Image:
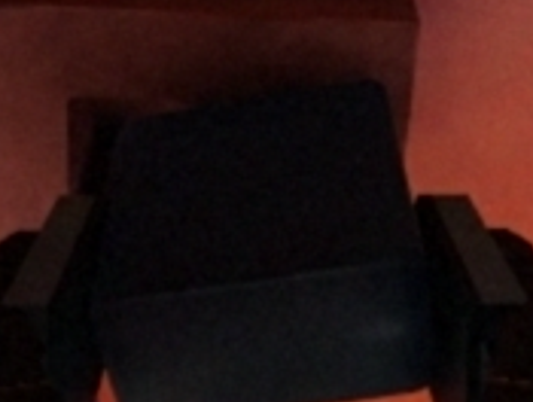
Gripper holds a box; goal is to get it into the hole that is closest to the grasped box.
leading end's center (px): (263, 155)
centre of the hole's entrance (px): (200, 167)
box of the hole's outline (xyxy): [66, 96, 338, 232]
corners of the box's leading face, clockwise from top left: (123, 116), (378, 72), (398, 192), (155, 233)
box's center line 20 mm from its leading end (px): (264, 233)
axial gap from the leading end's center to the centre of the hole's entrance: 2.5 mm
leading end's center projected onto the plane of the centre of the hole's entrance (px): (263, 147)
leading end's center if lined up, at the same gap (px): (199, 175)
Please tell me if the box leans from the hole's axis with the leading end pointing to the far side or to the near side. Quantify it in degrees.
near side, 0.8°
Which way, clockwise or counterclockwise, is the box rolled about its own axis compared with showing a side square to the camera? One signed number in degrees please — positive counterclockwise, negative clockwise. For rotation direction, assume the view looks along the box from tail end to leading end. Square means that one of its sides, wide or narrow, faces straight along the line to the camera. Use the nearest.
10.2
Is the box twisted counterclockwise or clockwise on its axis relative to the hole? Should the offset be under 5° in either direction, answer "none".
counterclockwise
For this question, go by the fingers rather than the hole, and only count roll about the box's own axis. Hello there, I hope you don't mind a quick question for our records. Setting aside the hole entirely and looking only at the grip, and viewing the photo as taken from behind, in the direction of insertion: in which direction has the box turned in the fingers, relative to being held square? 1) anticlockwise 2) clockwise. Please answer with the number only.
1
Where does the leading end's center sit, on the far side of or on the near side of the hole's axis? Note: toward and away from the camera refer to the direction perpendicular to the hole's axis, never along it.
near side
